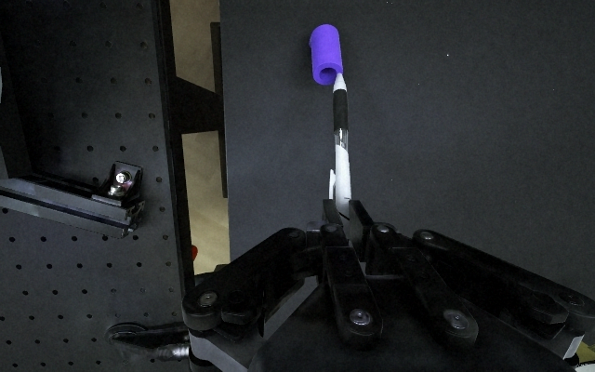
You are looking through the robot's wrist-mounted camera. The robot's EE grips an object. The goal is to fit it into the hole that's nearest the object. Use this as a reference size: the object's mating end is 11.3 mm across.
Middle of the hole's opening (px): (327, 74)
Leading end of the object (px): (339, 74)
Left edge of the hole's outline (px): (319, 75)
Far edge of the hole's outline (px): (328, 80)
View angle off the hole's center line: 46°
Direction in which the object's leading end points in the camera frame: [0.03, -0.93, 0.35]
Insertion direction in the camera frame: [-0.03, -0.93, 0.37]
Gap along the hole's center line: 0.2 mm
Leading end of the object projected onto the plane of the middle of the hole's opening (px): (339, 74)
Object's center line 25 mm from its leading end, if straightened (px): (342, 100)
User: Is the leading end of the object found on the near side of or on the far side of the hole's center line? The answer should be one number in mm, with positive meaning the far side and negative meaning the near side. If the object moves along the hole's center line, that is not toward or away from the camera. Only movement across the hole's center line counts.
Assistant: 2.0
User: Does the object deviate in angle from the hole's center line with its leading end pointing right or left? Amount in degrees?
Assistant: Right, 3°
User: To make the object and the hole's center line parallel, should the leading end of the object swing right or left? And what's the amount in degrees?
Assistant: Left, 3°
